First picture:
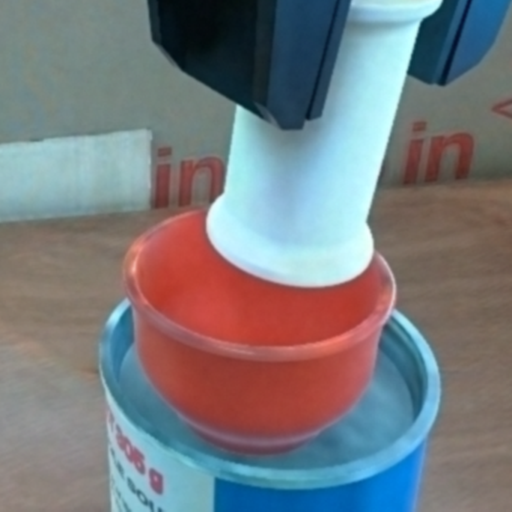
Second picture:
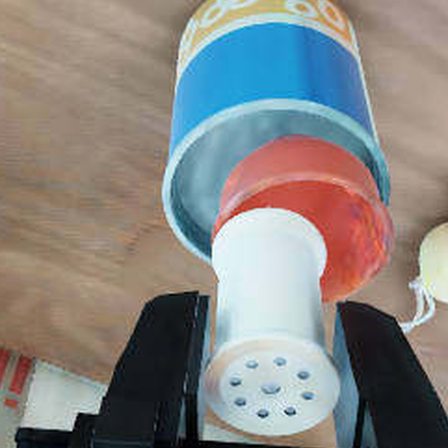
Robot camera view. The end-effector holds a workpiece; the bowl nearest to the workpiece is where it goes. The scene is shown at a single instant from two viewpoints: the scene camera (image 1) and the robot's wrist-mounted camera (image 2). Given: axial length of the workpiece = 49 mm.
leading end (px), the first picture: [287, 235]
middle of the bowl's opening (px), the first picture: [254, 267]
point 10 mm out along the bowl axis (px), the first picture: [256, 218]
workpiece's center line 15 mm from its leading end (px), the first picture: [301, 165]
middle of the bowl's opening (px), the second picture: [301, 245]
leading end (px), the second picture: [268, 254]
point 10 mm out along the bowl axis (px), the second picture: [304, 272]
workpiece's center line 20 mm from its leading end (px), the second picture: [269, 303]
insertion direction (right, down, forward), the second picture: [0.08, -0.65, 0.76]
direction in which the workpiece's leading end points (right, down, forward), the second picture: [0.11, -0.55, 0.83]
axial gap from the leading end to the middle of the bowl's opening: 3.0 mm
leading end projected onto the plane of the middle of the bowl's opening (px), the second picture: [268, 246]
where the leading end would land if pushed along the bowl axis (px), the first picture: [286, 249]

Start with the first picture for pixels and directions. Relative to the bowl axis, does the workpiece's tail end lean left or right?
right

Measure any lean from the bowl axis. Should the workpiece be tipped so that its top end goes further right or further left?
left

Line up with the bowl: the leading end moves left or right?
left

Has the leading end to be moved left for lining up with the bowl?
yes

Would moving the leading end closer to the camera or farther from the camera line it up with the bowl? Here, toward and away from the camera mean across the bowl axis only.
closer

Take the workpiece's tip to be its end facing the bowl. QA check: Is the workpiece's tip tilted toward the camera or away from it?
The tip is tilted 4° away from the camera.

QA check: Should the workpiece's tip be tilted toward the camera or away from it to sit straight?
The tip should be tilted 4° toward the camera.

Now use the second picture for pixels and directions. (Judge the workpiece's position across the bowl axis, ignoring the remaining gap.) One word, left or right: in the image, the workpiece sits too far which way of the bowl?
left

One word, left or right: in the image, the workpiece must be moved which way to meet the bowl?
right
